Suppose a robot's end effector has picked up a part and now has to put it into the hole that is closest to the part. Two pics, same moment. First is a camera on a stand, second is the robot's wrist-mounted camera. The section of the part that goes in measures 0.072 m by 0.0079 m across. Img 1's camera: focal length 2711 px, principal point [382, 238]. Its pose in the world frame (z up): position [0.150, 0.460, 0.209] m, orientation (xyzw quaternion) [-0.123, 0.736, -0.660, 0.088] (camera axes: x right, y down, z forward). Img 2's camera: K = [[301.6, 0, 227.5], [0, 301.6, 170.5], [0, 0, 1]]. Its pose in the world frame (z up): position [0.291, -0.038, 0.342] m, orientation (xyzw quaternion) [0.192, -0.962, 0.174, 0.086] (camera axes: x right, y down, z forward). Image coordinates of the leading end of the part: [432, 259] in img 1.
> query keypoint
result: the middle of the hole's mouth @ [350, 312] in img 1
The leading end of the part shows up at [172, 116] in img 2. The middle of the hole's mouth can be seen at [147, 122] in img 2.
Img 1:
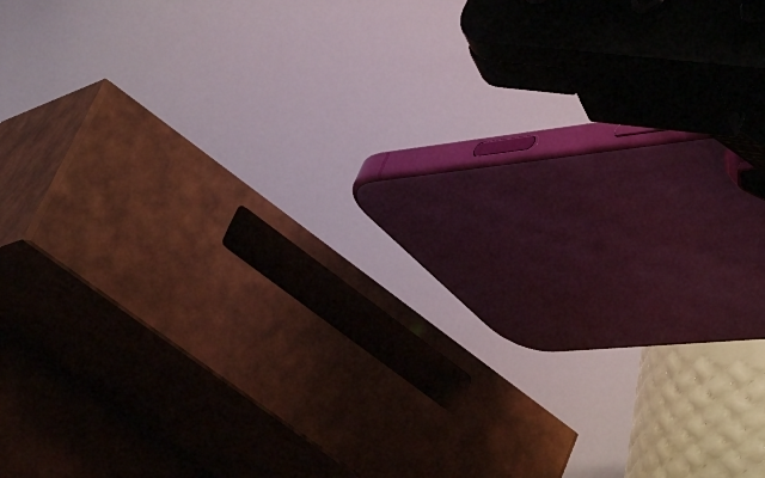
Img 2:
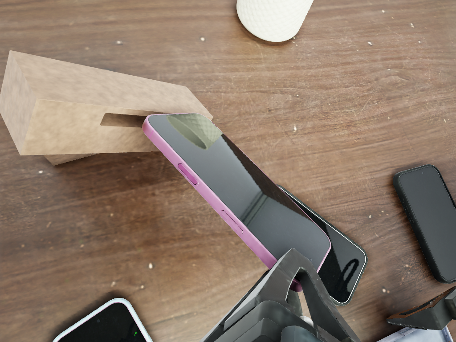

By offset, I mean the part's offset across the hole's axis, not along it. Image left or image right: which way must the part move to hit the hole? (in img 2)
Image left
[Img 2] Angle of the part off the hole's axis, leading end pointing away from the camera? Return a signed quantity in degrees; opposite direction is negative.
-7.4
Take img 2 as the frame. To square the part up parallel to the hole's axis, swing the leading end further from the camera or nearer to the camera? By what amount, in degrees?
further, 7.4°
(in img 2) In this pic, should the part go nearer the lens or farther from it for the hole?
Farther
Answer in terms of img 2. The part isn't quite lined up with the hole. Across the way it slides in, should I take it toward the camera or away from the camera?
away
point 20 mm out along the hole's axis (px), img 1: [401, 299]
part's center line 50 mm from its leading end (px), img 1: [593, 243]
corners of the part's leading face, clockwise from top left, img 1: [360, 174], [511, 313], [500, 340], [348, 201]
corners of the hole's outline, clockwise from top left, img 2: [105, 112], [185, 119], [179, 129], [99, 125]
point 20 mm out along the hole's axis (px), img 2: [160, 139]
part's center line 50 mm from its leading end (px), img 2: [216, 161]
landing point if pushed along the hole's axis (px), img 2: [163, 105]
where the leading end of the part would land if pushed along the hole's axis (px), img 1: [398, 268]
